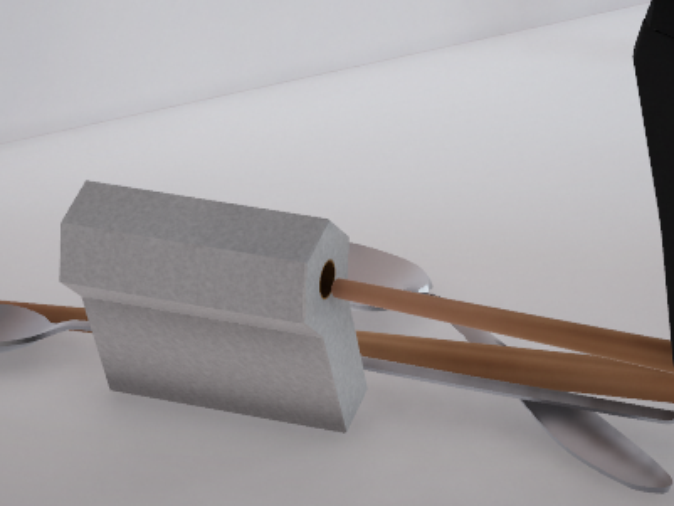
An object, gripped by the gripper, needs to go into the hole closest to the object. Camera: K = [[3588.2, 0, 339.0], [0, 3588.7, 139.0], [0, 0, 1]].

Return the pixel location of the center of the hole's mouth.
(327, 279)
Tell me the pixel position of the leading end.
(334, 287)
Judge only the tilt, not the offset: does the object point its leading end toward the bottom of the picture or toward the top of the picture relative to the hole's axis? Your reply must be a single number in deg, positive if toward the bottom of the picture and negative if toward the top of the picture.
-2
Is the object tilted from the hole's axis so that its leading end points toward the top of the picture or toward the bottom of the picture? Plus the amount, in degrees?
up, 2°
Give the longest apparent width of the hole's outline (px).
37 px
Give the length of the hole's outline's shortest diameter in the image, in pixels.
13 px
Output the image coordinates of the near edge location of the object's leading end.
(330, 286)
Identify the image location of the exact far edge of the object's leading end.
(337, 287)
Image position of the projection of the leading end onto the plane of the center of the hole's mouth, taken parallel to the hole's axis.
(327, 286)
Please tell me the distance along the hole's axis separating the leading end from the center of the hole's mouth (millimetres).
2 mm
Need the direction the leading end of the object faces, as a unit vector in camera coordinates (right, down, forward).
[-0.91, -0.17, 0.37]
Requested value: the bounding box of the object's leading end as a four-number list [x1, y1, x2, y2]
[330, 277, 338, 297]
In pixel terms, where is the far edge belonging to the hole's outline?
(334, 280)
